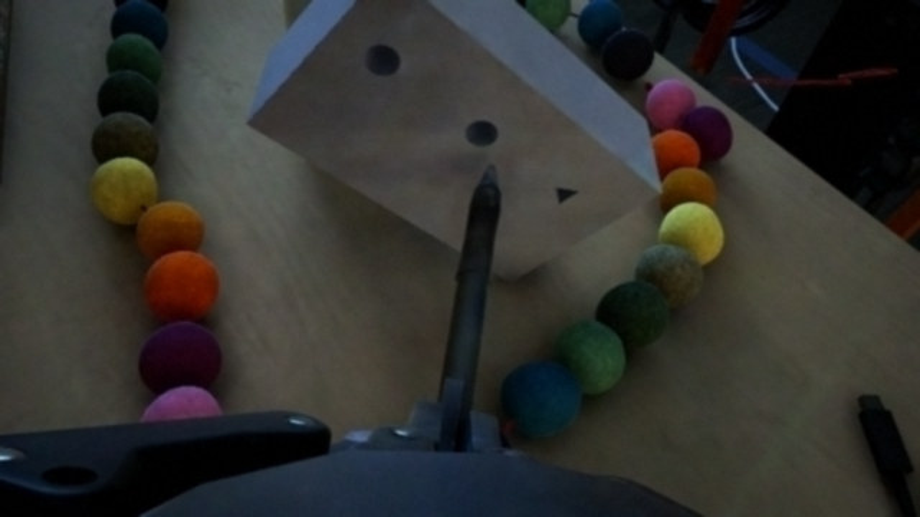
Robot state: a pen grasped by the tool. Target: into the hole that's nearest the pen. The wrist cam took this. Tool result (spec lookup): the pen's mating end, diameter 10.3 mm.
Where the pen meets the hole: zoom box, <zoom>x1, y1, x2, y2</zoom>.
<zoom>420, 100, 600, 280</zoom>
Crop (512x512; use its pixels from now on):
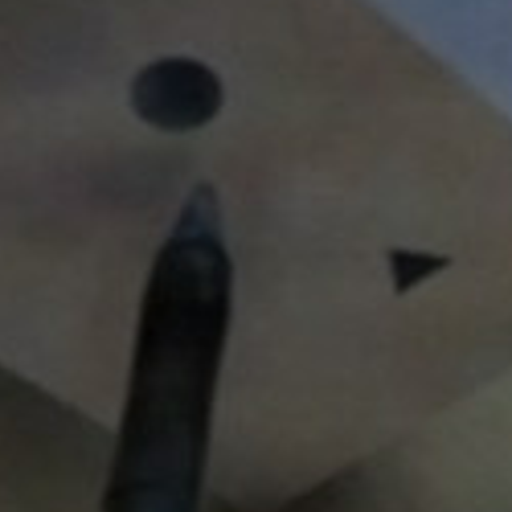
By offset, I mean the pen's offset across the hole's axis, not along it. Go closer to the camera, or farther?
Closer.
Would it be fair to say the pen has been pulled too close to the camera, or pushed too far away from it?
pushed
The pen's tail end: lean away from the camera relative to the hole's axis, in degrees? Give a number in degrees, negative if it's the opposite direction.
-1
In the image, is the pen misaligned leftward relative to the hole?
No
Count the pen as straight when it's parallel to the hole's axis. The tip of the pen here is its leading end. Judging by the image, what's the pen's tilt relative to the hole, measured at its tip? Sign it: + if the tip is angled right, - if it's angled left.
6°
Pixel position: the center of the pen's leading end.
[205, 187]
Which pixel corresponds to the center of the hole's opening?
[176, 95]
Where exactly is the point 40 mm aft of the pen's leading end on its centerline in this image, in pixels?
[166, 444]
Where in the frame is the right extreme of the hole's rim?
[224, 94]
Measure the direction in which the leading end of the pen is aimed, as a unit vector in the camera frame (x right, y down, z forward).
[0.13, -0.77, 0.63]
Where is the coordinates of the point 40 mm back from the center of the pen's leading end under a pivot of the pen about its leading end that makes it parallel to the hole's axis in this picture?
[207, 449]
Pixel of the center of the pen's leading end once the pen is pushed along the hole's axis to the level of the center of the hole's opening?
[205, 153]
